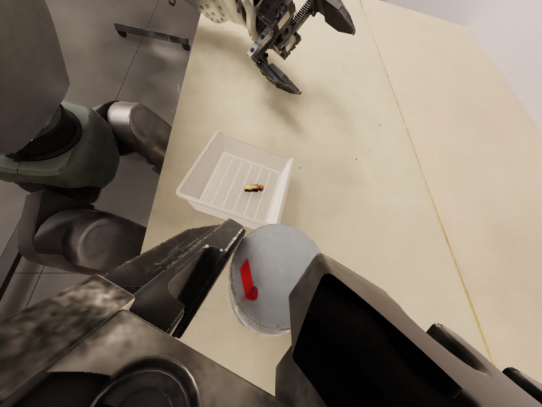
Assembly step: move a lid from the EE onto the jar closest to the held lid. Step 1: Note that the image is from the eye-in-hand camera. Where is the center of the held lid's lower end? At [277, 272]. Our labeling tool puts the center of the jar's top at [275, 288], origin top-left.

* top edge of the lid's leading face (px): [276, 226]
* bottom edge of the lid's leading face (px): [277, 328]
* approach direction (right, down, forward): [-0.19, 0.38, 0.91]
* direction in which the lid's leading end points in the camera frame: [-0.24, 0.38, 0.89]

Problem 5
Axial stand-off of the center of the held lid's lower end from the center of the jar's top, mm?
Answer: Can't tell exactly from nearly end-on: probably 0 to 10 mm. A look from the side would settle it.
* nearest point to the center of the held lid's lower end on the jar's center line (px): [276, 288]
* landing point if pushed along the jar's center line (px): [275, 272]
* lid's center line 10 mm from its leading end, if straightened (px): [281, 271]

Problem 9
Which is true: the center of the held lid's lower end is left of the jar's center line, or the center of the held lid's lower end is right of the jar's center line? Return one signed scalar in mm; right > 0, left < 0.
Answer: 0.1

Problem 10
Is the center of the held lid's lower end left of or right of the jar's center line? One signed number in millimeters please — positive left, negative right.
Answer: -0.1

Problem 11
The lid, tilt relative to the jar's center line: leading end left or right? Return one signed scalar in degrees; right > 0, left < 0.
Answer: -3

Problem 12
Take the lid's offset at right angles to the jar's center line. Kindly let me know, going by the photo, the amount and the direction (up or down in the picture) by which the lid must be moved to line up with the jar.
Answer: Down, 7.9 mm

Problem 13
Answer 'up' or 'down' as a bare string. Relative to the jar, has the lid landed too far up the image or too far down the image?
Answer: up
